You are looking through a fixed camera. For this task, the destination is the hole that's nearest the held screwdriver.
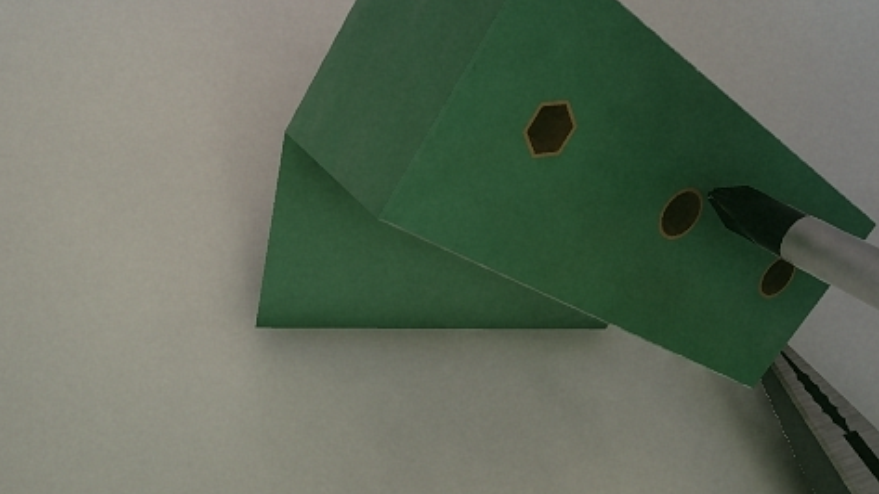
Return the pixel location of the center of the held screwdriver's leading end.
(712, 194)

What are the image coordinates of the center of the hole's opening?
(681, 214)

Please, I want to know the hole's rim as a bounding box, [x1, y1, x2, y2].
[661, 191, 700, 235]

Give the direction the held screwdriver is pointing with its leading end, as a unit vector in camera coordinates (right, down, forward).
[-0.40, -0.47, 0.79]

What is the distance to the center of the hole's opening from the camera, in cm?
12.2 cm

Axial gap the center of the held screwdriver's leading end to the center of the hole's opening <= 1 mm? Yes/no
no

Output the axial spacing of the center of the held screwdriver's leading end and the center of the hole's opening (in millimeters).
3

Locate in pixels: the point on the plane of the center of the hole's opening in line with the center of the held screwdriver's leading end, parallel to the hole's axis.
(696, 186)

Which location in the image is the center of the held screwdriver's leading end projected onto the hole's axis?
(696, 222)

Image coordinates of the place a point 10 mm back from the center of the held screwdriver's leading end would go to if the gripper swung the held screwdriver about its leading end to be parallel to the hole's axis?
(770, 223)
